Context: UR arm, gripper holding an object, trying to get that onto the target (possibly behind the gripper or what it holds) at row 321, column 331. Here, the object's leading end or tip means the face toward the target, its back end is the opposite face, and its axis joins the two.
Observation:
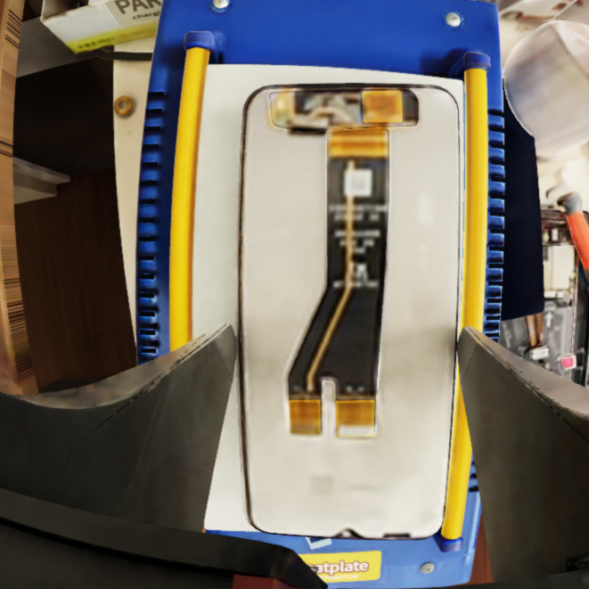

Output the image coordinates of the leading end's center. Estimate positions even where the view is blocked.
(345, 324)
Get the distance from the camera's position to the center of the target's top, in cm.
18.8 cm
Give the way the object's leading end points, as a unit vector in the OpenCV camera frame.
[0.00, -0.02, 1.00]
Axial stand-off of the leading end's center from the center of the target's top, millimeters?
Hard to tell from nearly end-on: probably 17 to 37 mm. A look from the side would settle it.
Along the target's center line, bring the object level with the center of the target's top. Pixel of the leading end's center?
(335, 311)
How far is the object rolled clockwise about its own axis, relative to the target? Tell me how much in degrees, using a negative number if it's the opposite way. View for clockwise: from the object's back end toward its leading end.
-0.8
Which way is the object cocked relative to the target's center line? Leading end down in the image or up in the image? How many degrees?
1.5° down
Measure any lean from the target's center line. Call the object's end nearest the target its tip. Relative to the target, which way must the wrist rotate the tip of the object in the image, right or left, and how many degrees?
Left, 9.0 degrees
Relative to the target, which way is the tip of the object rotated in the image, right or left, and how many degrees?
Right, 9.0 degrees
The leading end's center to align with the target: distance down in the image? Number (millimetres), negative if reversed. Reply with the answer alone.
4.0
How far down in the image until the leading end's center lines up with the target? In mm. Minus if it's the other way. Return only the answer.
4.0
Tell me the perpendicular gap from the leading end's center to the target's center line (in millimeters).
4.3
